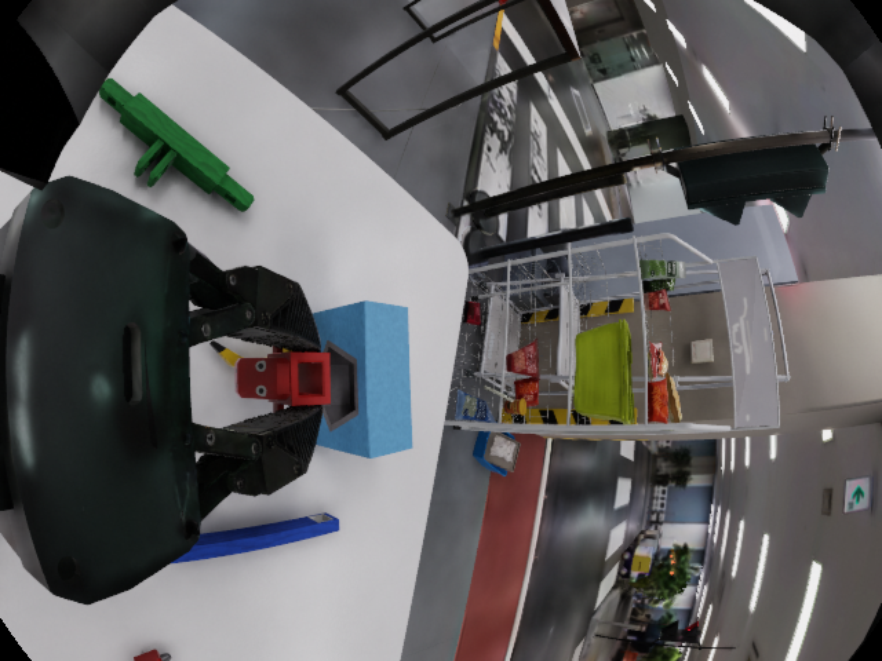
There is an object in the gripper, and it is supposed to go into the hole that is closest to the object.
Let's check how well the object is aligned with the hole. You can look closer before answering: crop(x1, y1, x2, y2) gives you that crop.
crop(220, 260, 450, 490)
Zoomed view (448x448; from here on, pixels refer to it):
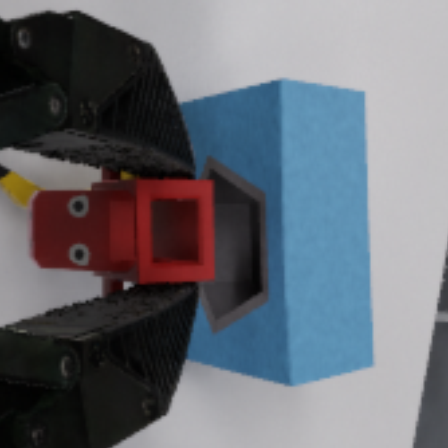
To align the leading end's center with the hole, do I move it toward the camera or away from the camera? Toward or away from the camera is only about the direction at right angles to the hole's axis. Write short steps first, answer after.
Leading end at (185, 229), hole at (228, 245)
Gap along the axis ≈ 23.7 mm
Pushed straight in, it lands at (247, 227)
Its miss has a component of 19.8 px toward the camera
Scale that way ≈ 1.81 px/mm
Offset = 19.8 / 1.81 = 10.9 mm
Answer: Away
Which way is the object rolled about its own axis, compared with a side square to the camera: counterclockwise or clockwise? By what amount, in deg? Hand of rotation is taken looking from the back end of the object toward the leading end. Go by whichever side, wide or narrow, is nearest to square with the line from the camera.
Clockwise, 1 degree
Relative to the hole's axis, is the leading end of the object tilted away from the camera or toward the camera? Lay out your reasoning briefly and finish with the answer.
If it were straight, the object would be seen about 58° from end-on
It's seen about 61° from end-on
Its back end leans 61 - 58 = 3° away from the camera, so its leading end points toward the camera
Answer: Toward
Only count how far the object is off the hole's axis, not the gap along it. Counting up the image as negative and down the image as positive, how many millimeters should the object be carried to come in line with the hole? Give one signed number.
+5.6 mm
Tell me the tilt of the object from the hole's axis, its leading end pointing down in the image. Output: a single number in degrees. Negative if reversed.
1
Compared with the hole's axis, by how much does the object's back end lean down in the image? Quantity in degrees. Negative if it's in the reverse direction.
-1
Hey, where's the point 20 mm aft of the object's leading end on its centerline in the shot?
(125, 230)
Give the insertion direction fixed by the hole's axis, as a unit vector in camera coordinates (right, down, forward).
[0.61, 0.06, 0.79]
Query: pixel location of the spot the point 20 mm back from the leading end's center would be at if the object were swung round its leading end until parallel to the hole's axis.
(127, 230)
